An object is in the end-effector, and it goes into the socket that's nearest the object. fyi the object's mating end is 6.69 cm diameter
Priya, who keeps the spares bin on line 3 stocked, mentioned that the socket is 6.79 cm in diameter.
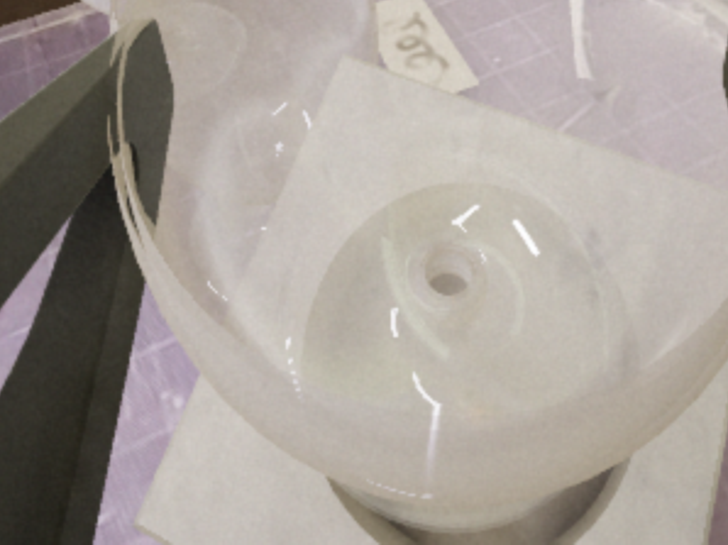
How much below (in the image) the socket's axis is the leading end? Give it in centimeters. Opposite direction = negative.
-0.67
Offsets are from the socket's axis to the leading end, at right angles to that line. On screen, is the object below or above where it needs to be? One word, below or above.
above
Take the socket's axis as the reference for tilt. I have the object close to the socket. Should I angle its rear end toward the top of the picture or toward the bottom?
Bottom
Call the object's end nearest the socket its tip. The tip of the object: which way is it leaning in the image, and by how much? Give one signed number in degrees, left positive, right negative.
5°
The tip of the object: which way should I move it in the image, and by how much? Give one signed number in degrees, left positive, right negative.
-5°
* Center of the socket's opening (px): [467, 359]
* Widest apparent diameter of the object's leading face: 385 px
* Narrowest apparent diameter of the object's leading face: 344 px
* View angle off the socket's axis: 5°
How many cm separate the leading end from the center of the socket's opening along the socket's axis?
Hard to tell when looking along the axis: probably 0.60 to 2.80 cm. A look from the side would settle it.
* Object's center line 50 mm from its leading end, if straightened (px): [422, 277]
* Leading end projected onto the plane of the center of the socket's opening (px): [452, 321]
